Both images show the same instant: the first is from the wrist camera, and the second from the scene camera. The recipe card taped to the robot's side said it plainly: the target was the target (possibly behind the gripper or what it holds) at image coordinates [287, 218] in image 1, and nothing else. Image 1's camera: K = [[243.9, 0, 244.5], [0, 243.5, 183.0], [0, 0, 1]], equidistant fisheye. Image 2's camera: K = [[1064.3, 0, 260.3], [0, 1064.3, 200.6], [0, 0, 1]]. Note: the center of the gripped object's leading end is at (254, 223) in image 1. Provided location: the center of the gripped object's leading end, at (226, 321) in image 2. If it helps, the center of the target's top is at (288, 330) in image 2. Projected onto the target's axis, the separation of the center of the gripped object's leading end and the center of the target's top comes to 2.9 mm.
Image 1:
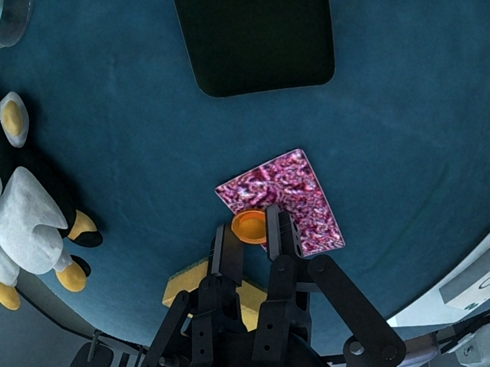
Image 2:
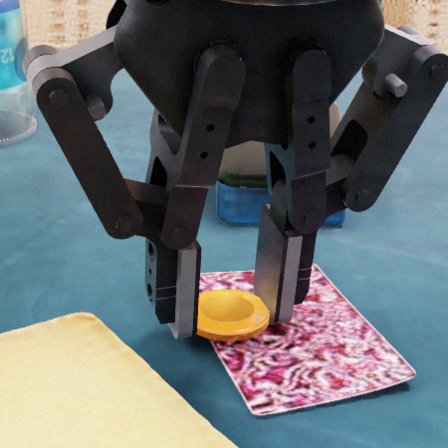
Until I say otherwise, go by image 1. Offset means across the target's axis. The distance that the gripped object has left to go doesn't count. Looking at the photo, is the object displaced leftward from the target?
Yes

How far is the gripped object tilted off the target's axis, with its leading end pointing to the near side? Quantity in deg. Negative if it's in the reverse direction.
0

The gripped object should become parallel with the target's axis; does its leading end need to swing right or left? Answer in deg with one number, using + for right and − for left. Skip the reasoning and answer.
+1

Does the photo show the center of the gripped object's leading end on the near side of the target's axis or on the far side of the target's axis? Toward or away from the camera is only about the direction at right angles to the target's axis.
far side
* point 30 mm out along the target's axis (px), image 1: (289, 254)
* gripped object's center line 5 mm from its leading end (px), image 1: (254, 229)
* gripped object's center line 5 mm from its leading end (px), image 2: (227, 308)
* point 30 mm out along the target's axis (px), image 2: (291, 253)
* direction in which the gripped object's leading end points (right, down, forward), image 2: [-0.04, 0.91, 0.41]
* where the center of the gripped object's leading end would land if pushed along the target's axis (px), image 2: (226, 328)
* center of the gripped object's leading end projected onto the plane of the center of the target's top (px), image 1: (255, 220)
